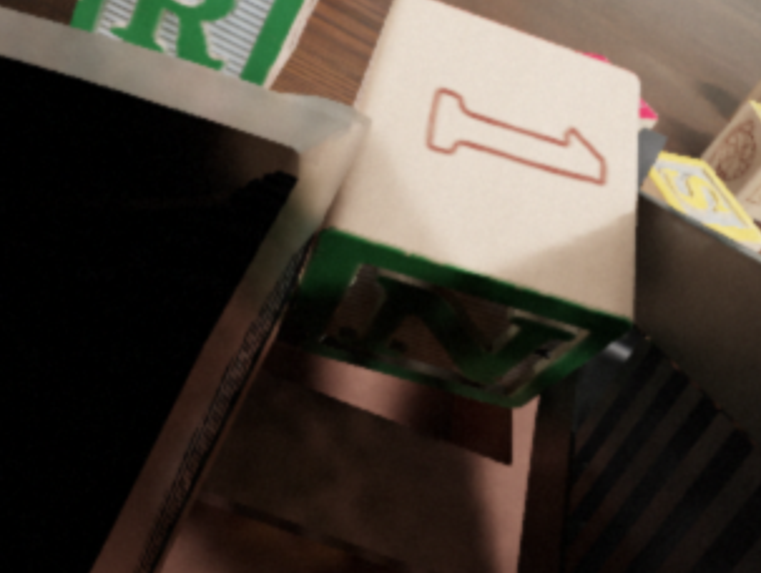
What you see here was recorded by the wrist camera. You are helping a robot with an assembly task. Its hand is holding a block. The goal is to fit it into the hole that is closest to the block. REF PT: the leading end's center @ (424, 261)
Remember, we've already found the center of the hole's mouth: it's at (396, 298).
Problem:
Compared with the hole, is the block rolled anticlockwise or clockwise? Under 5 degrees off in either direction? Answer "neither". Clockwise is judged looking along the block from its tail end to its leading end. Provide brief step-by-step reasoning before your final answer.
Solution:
Across its leading end, its midline runs from (312, 227) to (531, 294)
Matched to the hole, that would run from (314, 222) to (530, 299)
So it's rolled about 3° anticlockwise
Answer: neither
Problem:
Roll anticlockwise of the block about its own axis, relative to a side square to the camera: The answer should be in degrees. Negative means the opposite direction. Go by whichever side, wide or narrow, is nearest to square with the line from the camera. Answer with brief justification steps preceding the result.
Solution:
Across its leading end, its midline runs from (312, 227) to (531, 294)
Square to the camera, that would run from (330, 194) to (520, 329)
So it's rolled about 20° anticlockwise
Answer: 20
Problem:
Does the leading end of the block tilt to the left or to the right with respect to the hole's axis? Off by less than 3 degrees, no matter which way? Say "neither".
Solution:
neither
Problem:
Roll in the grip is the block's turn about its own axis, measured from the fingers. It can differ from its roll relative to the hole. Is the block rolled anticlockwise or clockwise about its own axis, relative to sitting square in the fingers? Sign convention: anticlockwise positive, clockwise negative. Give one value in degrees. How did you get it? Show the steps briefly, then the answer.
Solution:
Across its leading end, its midline runs from (312, 227) to (531, 294)
Square in the fingers, that would run from (314, 222) to (530, 299)
So it's rolled about 3° anticlockwise
Answer: 3
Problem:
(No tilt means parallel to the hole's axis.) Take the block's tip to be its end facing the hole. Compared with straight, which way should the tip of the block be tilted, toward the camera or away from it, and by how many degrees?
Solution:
Toward the camera, 23°
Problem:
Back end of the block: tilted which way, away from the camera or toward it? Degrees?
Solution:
Toward the camera, 23°
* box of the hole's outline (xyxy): [227, 165, 513, 467]
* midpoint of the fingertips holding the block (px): (465, 201)
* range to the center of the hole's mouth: 10.7 cm
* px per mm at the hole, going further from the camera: 5.3
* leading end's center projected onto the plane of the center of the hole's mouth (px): (396, 302)
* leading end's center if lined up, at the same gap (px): (424, 258)
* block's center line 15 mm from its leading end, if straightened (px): (482, 177)
